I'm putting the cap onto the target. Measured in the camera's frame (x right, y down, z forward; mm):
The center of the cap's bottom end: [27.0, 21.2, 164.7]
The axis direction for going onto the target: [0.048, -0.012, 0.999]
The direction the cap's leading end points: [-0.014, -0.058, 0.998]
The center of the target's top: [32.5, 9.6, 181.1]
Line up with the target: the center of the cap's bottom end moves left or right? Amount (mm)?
right, 4.6 mm
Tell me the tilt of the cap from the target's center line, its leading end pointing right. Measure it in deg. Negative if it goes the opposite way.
-3.5
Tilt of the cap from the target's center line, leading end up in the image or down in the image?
up
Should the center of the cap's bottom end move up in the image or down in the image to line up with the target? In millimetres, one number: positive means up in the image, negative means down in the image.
11.4
